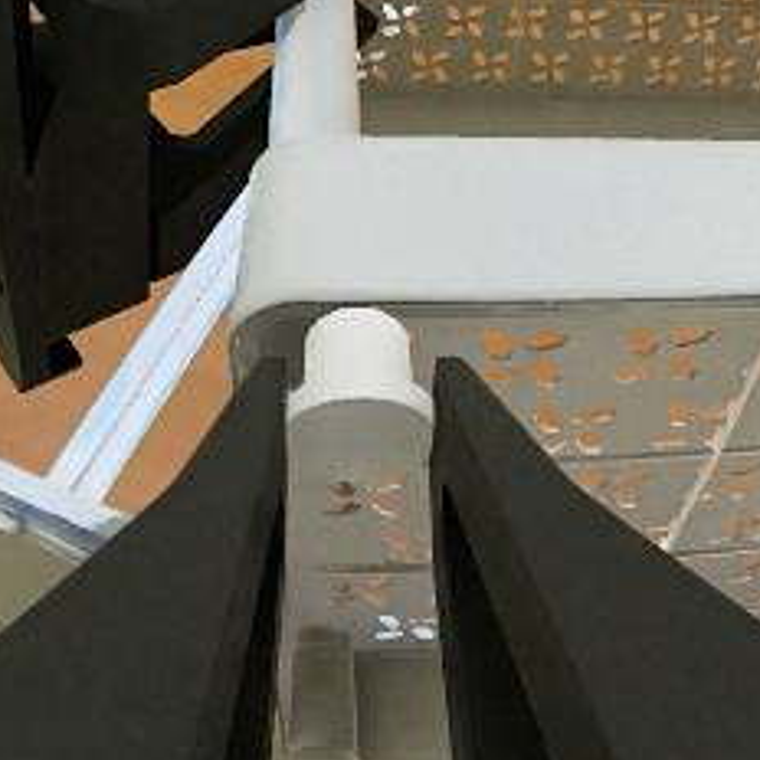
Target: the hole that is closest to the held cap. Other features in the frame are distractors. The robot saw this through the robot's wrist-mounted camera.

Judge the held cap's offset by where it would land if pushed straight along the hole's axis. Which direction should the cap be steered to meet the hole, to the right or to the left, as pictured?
It should be steered to the left.
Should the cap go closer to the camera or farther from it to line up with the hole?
Farther
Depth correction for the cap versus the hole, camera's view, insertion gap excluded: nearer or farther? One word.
farther
